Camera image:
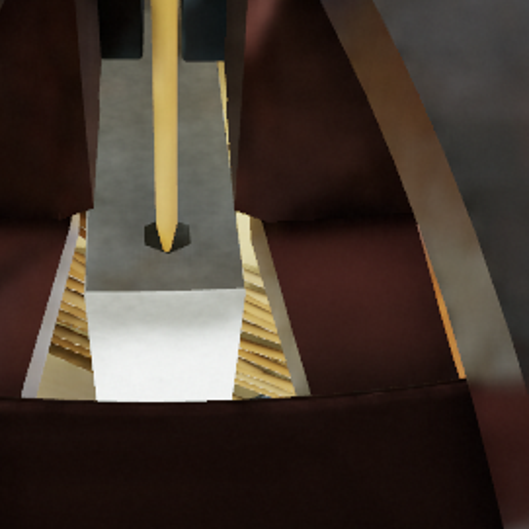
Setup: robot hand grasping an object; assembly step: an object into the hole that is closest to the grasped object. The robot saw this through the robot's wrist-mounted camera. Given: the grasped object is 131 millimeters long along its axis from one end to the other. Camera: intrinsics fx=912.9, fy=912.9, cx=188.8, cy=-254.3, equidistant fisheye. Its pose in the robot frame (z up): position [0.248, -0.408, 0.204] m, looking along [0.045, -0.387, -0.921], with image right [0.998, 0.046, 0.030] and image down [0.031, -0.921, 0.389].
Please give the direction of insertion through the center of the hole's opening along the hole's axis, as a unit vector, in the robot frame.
[0.02, -1.00, 0.00]
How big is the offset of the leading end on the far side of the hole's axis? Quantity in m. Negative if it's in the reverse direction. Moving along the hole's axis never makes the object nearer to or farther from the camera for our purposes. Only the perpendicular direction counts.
-0.0050
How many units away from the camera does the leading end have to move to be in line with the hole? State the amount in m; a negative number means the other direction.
+0.0050
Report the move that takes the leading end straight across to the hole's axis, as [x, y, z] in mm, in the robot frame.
[0.1, 0.0, -5.0]
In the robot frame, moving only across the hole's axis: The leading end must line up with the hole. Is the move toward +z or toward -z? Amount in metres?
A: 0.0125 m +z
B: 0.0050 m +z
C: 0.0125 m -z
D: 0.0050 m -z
D
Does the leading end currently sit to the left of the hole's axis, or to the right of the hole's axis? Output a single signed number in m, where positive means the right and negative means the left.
0.0000
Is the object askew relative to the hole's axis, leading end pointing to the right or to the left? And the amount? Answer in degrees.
right, 1 deg
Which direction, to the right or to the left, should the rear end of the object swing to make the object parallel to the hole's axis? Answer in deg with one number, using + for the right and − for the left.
+1
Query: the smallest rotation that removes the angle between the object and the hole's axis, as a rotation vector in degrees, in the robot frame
[0, 0, -1]
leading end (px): x=166, y=248
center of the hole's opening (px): x=167, y=235
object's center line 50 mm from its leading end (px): x=164, y=55
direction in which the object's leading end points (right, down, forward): [-0.01, 0.92, 0.38]
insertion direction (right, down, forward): [-0.02, 0.92, 0.39]
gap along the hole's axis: 0.0024 m
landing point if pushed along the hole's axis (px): x=166, y=255
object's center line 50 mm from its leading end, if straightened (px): x=169, y=56
